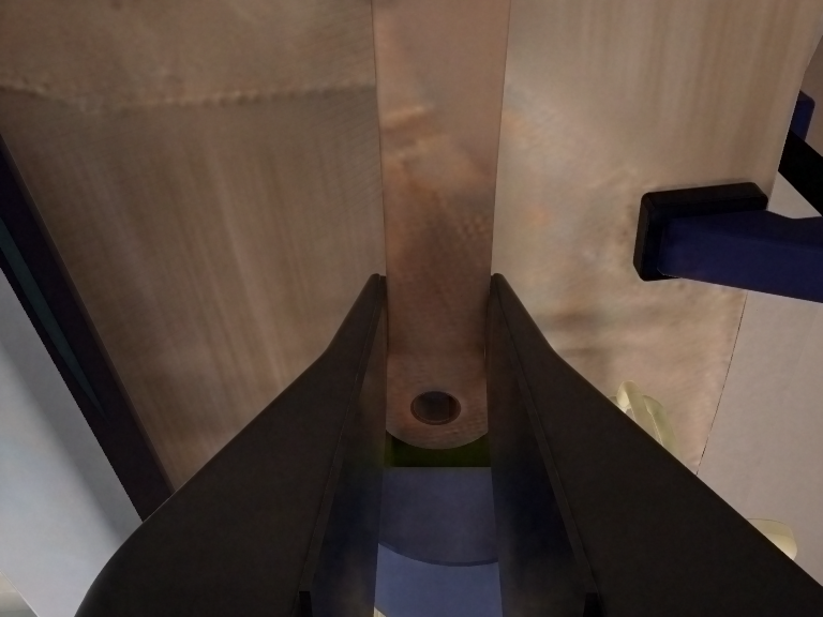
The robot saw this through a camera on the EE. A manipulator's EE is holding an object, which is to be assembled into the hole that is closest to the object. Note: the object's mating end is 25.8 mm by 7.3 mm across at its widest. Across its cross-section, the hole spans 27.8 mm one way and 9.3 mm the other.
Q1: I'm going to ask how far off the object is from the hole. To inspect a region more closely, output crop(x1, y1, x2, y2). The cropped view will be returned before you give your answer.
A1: crop(250, 20, 750, 520)
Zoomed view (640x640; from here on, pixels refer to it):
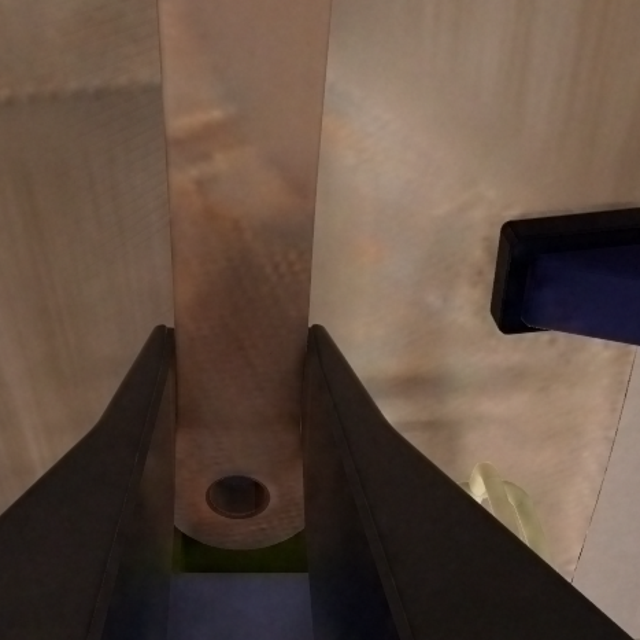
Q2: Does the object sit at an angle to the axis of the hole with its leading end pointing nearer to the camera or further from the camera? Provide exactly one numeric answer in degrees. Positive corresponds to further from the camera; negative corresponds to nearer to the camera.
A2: 1
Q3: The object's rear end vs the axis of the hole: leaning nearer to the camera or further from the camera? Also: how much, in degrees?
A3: Nearer, 1 degree
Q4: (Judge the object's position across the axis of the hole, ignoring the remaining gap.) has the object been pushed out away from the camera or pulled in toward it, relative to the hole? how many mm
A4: pushed out away from the camera, 2.6 mm
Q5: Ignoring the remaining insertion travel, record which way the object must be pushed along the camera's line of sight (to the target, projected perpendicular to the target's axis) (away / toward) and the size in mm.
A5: Toward, 2.6 mm
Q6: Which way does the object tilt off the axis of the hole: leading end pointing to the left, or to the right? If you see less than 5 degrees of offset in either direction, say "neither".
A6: neither
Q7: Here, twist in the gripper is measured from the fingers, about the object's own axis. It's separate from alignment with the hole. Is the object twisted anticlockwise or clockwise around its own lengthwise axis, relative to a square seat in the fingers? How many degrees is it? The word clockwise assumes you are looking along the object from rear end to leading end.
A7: Clockwise, 1 degree
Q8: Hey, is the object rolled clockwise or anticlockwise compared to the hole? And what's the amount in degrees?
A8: Clockwise, 1 degree
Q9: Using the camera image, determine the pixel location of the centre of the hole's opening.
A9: (263, 550)
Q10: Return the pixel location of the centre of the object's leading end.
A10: (238, 534)
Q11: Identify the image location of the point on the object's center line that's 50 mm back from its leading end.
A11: (242, 286)
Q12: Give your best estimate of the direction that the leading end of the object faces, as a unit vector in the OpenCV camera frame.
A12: [0.01, 0.77, 0.64]
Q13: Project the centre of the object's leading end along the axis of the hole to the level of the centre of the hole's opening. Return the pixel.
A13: (238, 537)
